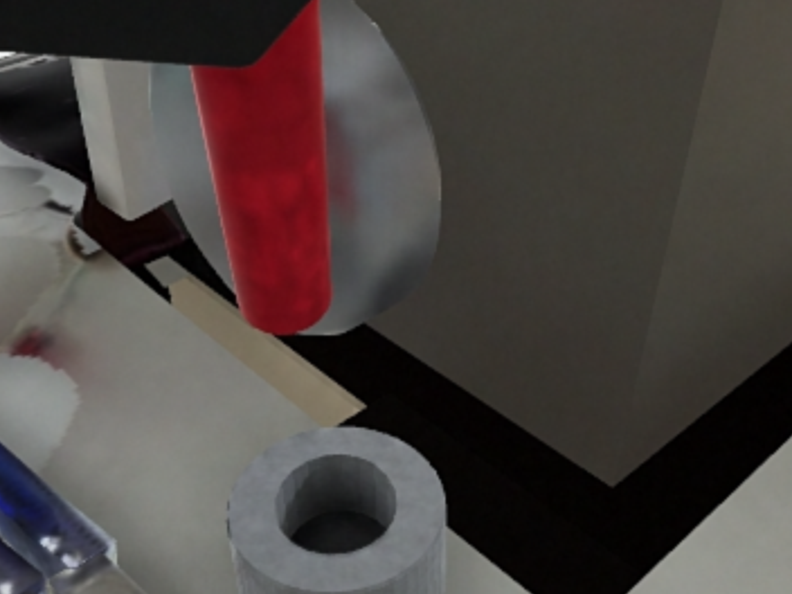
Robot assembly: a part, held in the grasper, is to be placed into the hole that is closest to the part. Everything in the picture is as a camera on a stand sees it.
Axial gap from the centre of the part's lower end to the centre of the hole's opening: 29.9 mm
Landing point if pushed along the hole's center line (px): (304, 461)
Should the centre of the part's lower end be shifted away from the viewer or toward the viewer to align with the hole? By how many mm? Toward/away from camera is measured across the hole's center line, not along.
Toward, 8.4 mm
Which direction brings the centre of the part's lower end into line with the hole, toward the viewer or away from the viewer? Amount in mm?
Toward, 8.4 mm
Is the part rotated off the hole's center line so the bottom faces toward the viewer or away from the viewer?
Away
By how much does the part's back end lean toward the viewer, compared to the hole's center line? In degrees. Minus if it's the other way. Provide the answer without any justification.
11
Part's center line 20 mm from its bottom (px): (269, 177)
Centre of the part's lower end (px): (285, 296)
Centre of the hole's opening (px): (335, 501)
